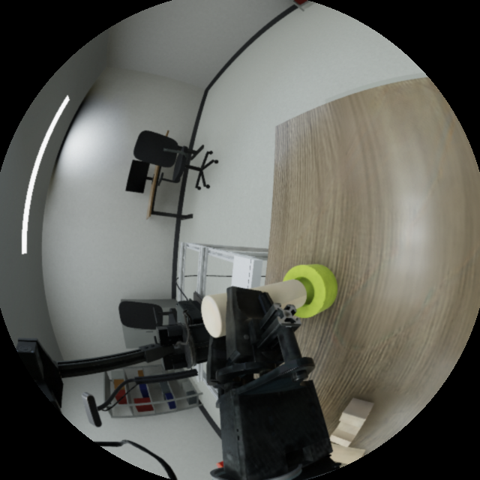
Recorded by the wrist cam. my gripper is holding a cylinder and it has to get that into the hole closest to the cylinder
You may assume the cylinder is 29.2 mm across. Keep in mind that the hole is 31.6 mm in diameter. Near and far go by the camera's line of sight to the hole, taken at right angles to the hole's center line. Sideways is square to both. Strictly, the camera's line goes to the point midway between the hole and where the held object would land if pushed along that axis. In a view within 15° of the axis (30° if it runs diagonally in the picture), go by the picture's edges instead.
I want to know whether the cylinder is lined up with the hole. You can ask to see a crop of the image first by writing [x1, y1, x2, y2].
[200, 190, 350, 340]
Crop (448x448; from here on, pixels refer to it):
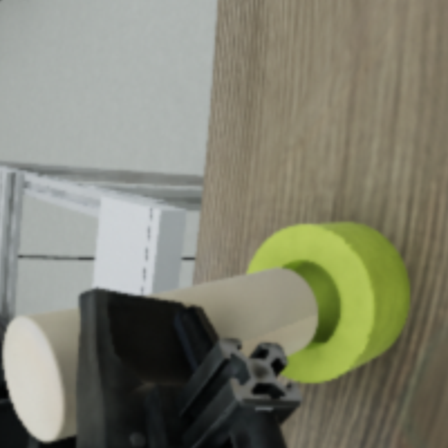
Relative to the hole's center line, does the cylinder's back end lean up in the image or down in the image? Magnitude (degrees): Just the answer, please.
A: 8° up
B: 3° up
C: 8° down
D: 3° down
D
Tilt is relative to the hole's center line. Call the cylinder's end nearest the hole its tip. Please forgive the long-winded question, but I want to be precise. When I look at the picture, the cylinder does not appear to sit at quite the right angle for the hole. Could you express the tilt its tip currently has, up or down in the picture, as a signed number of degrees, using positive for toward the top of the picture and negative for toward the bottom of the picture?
+3°
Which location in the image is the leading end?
(282, 310)
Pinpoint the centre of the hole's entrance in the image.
(302, 305)
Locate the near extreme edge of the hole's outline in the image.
(339, 295)
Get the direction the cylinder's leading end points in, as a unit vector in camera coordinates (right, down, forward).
[0.81, 0.02, 0.59]
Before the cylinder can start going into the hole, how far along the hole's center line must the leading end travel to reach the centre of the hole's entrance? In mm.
11 mm
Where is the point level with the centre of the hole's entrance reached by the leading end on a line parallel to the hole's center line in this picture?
(301, 306)
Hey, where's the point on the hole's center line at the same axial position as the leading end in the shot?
(282, 310)
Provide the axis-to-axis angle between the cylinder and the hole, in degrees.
3°
